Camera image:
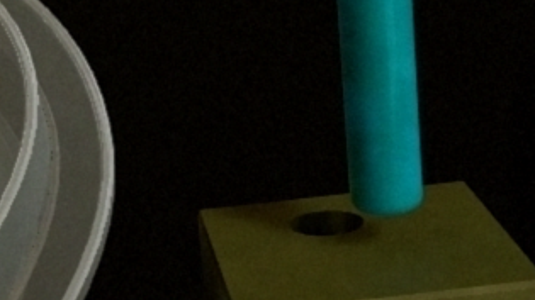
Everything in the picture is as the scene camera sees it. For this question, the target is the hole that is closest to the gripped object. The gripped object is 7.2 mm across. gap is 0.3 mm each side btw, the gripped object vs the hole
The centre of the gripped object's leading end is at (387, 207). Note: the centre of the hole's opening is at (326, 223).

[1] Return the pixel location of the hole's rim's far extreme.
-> (326, 210)
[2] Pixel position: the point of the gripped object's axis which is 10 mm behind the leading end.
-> (381, 111)
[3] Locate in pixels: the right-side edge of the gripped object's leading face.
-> (423, 204)
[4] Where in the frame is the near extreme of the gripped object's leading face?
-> (388, 219)
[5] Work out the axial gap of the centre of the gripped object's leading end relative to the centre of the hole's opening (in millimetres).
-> 4
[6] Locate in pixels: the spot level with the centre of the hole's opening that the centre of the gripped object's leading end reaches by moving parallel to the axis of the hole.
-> (388, 241)
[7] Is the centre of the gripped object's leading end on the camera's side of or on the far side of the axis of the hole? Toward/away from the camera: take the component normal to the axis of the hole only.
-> camera's side
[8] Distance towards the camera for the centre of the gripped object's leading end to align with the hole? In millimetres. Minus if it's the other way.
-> -6
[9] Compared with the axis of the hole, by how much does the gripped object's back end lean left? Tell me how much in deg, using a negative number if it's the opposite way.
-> +1
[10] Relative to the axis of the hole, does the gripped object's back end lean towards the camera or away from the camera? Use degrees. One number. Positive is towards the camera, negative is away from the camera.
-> +1
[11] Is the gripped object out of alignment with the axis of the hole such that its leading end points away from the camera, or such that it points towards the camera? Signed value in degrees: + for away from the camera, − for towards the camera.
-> +1
